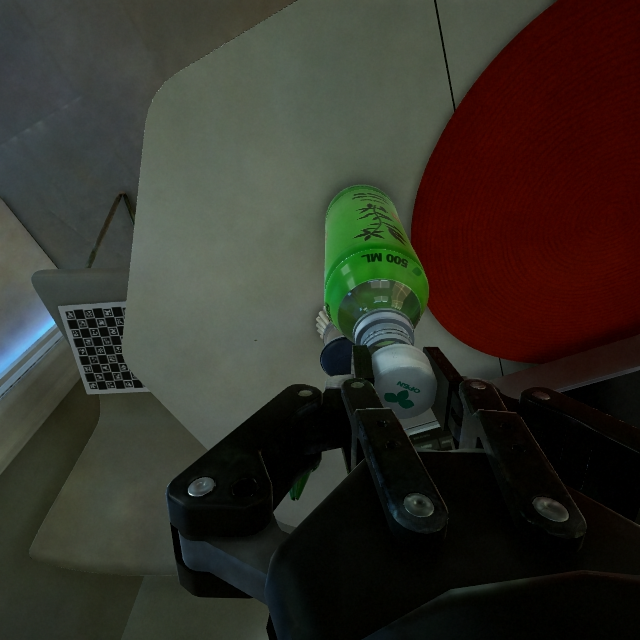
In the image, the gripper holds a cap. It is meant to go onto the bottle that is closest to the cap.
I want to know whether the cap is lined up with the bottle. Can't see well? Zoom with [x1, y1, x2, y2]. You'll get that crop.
[330, 310, 460, 440]
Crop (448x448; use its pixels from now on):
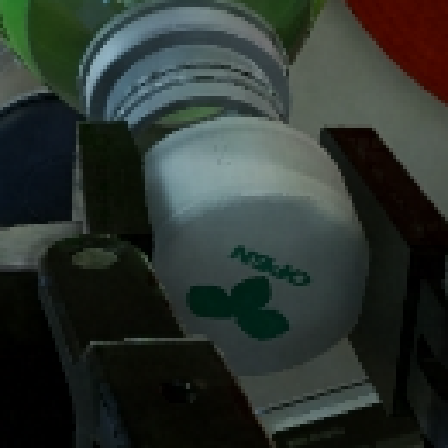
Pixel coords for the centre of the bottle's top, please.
(200, 165)
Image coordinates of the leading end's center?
(229, 206)
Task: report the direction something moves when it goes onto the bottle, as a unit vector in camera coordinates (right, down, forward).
[0.02, -0.57, 0.82]
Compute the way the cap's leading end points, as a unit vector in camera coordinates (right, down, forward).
[0.03, -0.48, 0.88]
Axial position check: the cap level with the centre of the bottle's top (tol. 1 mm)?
no
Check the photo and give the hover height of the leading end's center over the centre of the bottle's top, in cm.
1.3 cm
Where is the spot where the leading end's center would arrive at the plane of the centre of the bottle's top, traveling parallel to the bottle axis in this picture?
(215, 145)
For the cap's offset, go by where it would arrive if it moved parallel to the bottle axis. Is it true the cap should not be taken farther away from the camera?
No
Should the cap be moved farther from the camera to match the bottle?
Yes
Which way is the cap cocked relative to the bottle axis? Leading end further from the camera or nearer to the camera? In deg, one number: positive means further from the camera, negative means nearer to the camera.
6
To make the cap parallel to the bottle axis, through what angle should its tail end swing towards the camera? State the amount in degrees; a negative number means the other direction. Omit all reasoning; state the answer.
-6
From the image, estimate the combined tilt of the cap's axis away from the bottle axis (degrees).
6°
